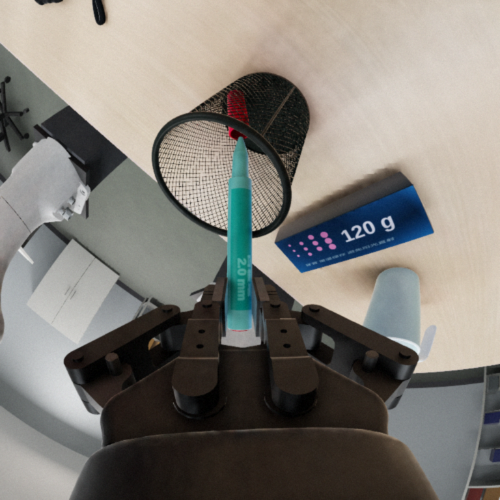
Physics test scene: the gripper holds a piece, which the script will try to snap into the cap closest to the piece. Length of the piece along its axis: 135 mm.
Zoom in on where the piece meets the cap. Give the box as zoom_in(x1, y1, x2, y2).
zoom_in(190, 100, 290, 200)
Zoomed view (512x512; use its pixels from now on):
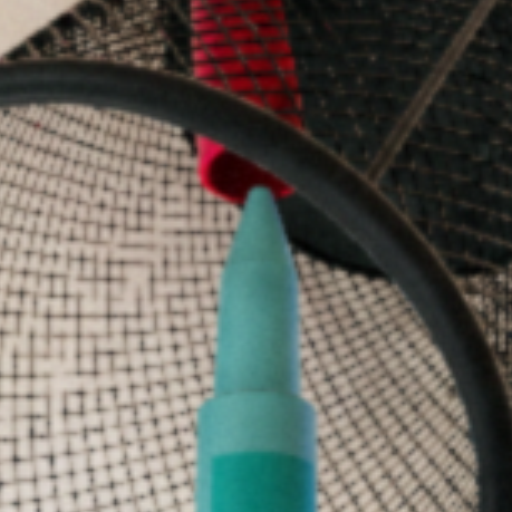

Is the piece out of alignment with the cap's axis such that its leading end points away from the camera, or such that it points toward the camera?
toward

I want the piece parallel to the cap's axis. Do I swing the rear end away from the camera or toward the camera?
toward

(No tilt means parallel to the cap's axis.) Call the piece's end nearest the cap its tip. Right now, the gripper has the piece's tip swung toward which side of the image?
Right

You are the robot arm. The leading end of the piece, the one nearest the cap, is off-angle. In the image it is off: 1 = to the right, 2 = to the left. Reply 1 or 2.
1
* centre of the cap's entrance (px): (255, 171)
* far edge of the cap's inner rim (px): (259, 199)
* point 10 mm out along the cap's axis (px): (262, 225)
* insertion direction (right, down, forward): [-0.11, -0.97, 0.20]
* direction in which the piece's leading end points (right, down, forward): [0.00, -0.99, 0.10]
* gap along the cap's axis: 3.3 mm
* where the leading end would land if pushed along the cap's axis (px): (258, 172)
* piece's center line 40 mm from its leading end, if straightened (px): (288, 431)
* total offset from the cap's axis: 0.5 mm
